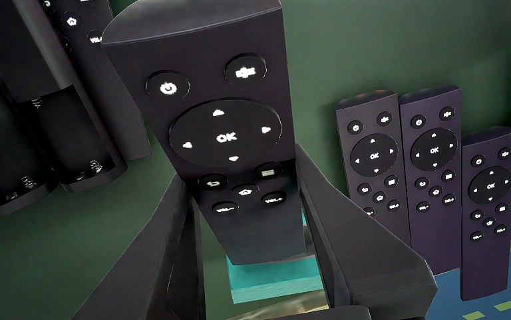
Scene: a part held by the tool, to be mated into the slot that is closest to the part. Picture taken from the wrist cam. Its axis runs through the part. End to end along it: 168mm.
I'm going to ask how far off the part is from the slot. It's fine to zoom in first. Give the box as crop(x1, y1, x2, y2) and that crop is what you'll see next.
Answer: crop(140, 50, 410, 320)
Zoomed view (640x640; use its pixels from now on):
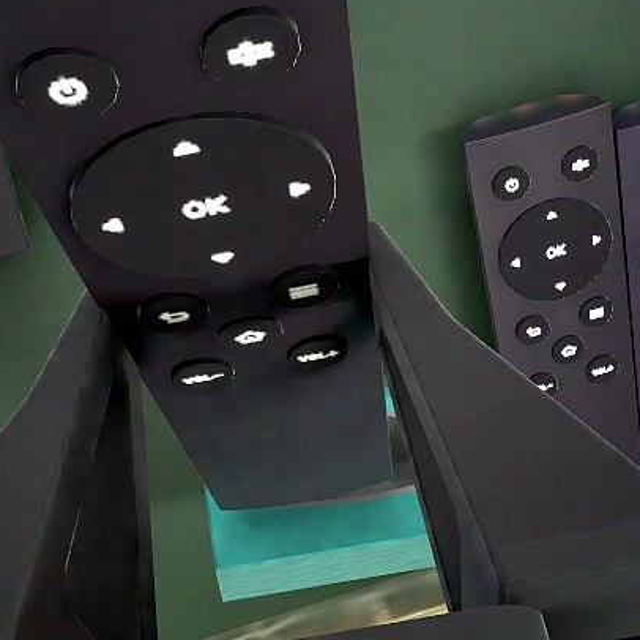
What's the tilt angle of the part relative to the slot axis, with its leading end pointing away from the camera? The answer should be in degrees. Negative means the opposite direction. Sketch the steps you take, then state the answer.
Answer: Leading end at (302, 470)
50 mm back along its center line: (274, 386)
If it were straight, that would be at (309, 397)
The difference has a component of 5.2 px away from the camera
At about 4.69 px/mm, that's 5.2 / 4.69 = 1.1 mm
Its rear end leans asin(1.1 / 50) = 1° that way, so its leading end points towards the camera
So: -1
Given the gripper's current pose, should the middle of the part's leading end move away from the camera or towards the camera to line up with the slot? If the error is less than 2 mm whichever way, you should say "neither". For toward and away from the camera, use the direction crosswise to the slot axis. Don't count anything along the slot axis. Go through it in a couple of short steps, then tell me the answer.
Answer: Leading end at (302, 470), slot at (352, 458)
Gap along the axis ≈ 12.4 mm
Pushed straight in, it lands at (301, 484)
Its miss has a component of 35.7 px towards the camera
Scale that way ≈ 3.78 px/mm
Offset = 35.7 / 3.78 = 9.4 mm
So: Away
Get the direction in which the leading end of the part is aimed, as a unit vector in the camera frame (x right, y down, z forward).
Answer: [0.14, 0.52, 0.84]
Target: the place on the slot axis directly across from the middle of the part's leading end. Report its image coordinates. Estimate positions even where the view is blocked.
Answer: (356, 442)
